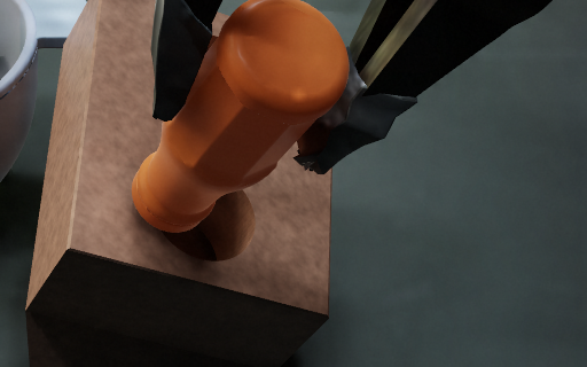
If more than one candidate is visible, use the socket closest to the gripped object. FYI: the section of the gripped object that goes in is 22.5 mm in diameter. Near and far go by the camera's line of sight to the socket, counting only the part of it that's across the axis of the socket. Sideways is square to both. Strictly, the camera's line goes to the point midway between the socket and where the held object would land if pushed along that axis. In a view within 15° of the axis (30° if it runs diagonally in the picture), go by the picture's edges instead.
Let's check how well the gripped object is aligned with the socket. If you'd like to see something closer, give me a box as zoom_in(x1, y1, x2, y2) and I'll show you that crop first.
zoom_in(0, 7, 360, 367)
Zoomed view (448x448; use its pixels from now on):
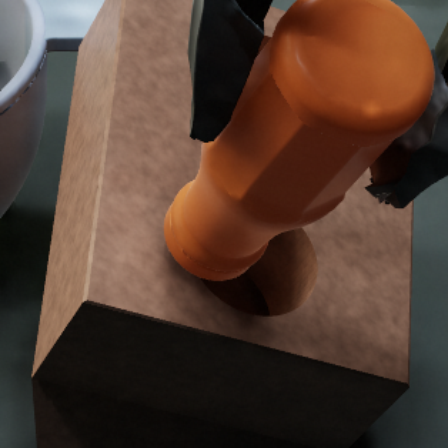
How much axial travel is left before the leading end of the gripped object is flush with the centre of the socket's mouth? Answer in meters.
0.0034 m
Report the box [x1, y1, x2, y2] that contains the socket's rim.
[188, 195, 317, 316]
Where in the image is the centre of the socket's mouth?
[254, 254]
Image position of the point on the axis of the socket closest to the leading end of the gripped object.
[260, 246]
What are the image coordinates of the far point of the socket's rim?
[286, 211]
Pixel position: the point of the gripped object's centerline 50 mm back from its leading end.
[305, 122]
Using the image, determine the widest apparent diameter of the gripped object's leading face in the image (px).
100 px
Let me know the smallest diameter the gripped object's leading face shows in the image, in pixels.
84 px
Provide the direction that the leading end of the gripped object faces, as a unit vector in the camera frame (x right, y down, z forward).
[-0.41, 0.42, 0.81]
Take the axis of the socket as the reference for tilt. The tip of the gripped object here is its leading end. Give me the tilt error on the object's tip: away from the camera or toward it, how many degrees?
Away from the camera, 5°
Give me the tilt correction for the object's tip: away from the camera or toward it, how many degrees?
Toward the camera, 5°
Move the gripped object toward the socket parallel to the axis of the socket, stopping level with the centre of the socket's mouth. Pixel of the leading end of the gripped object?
[203, 244]
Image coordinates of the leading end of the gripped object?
[209, 236]
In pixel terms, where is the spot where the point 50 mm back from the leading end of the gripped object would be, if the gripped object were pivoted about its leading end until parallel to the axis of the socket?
[309, 101]
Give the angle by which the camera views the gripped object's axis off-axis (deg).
33 deg
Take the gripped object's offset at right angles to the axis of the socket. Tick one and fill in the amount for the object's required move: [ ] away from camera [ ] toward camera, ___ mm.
Away from camera, 5.7 mm
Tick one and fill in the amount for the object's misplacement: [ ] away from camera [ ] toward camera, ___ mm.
Toward camera, 5.7 mm
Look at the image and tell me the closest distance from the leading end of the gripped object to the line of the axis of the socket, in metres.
0.0110 m
